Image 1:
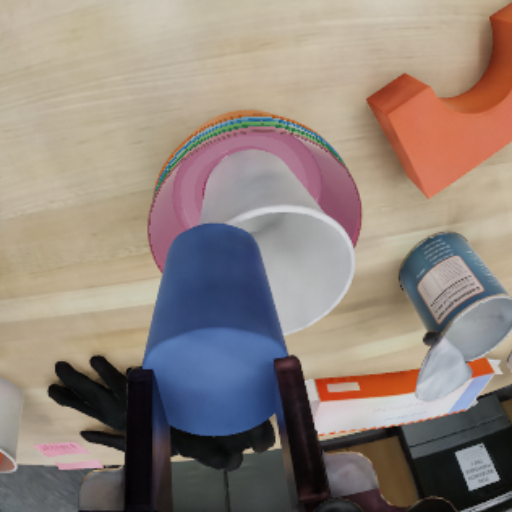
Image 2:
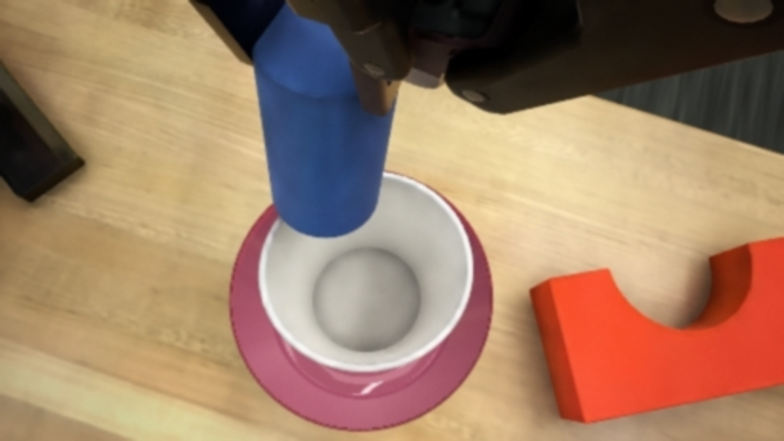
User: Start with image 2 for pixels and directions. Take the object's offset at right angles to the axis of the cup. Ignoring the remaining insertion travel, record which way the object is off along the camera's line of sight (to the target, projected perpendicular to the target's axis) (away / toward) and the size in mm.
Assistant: Away, 28.9 mm
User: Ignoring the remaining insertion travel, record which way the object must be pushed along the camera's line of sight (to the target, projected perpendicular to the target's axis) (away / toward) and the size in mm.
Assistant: Toward, 28.9 mm
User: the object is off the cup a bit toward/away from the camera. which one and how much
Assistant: away, 28.9 mm
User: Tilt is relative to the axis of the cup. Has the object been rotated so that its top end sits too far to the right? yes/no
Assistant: yes
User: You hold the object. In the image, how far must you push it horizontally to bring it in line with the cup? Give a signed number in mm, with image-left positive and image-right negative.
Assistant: -11.6 mm
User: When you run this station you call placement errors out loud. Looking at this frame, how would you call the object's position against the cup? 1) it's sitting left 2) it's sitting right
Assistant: 1
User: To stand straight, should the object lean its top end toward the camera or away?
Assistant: toward
